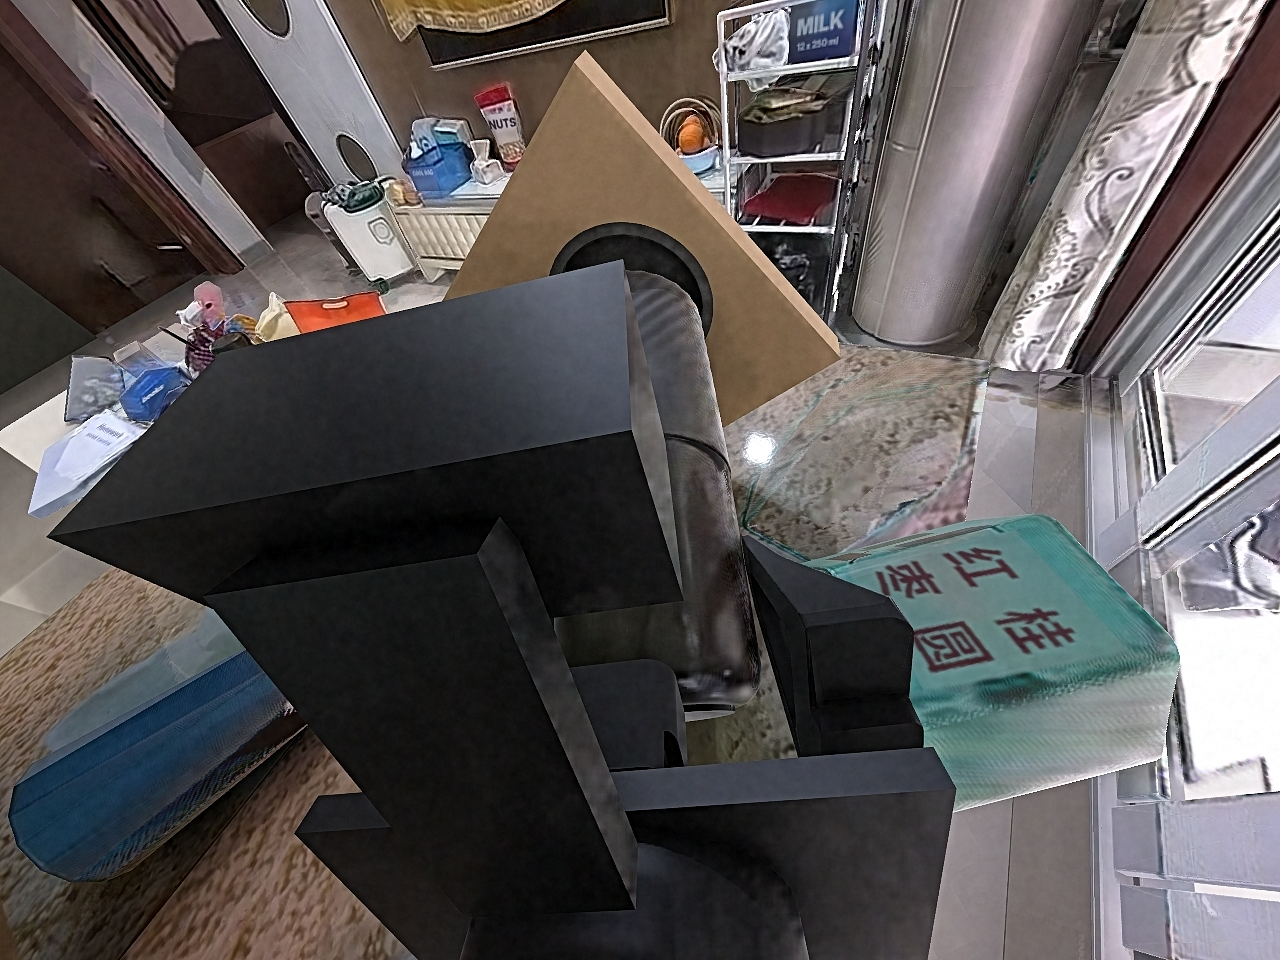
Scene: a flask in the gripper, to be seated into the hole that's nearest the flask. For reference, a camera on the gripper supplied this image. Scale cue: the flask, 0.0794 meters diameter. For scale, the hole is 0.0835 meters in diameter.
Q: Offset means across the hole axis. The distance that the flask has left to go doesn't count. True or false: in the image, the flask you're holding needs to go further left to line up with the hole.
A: True
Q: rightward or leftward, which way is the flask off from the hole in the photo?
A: rightward
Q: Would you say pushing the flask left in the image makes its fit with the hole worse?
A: No
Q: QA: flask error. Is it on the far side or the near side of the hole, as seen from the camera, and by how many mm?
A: Near side, 2.0 mm
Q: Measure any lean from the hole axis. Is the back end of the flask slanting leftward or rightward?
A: It slants rightward.
